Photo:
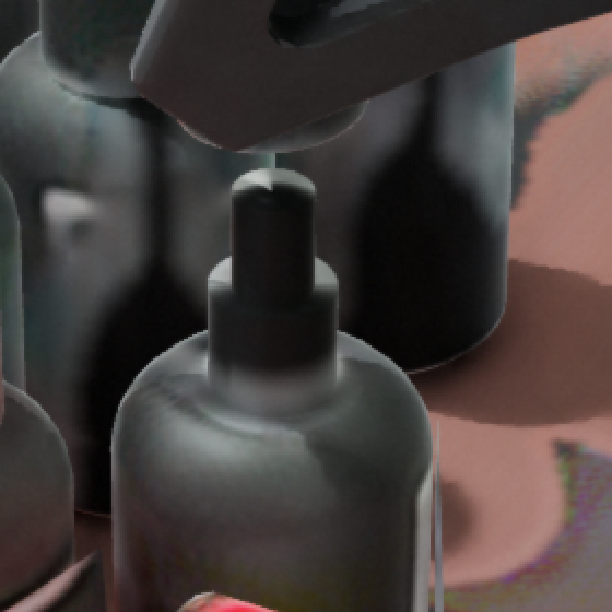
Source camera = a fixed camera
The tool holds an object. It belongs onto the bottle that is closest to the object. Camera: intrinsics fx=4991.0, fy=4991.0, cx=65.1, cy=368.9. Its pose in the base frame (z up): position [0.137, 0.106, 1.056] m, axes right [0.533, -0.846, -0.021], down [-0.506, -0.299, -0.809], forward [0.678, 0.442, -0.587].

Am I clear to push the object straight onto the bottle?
No. Tilt the object's upper end 3° right, pivoting on its bottom. Then push it straight on.
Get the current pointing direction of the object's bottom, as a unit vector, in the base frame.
[0.03, -0.05, -1.00]
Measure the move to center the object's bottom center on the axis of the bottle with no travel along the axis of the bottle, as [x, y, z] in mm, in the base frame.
[0.4, 0.0, 0.0]
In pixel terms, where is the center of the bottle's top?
[273, 191]
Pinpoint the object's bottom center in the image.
[271, 101]
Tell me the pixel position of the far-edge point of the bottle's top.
[273, 167]
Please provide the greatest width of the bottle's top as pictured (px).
86 px
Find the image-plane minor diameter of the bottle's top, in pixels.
47 px
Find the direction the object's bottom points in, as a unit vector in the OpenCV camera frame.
[0.08, 0.81, 0.58]
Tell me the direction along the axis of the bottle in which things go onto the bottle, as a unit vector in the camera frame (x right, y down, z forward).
[0.02, 0.81, 0.59]
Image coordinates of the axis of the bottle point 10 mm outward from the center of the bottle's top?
[273, 112]
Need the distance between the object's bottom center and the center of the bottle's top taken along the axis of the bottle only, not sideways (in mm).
11.6 mm
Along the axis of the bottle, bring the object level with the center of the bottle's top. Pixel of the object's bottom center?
[270, 193]
